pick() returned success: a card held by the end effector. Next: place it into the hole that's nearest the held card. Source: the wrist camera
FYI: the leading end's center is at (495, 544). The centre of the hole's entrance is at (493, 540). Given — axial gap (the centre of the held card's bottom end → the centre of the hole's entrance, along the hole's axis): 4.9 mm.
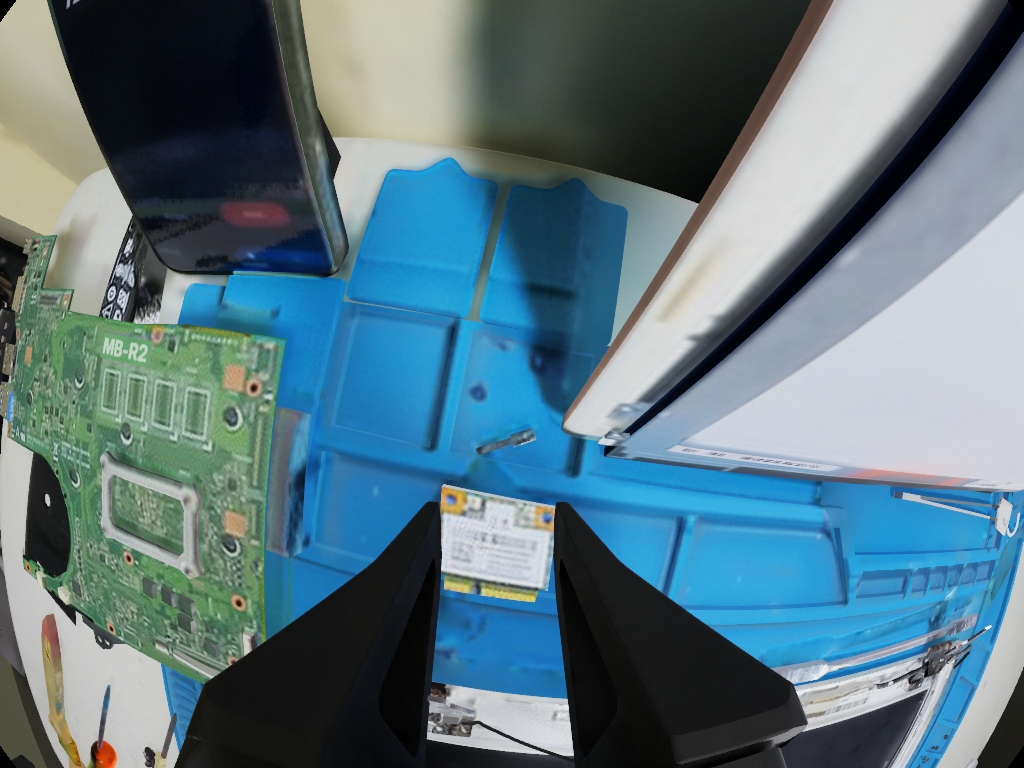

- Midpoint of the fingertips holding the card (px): (497, 519)
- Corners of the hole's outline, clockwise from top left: (322, 450), (683, 516), (661, 608), (309, 545)
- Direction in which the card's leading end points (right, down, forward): [-0.02, 0.04, 1.00]
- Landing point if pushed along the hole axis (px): (495, 539)
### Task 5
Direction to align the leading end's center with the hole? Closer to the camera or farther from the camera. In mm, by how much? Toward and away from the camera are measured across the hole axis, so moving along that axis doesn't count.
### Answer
Farther, 0.3 mm
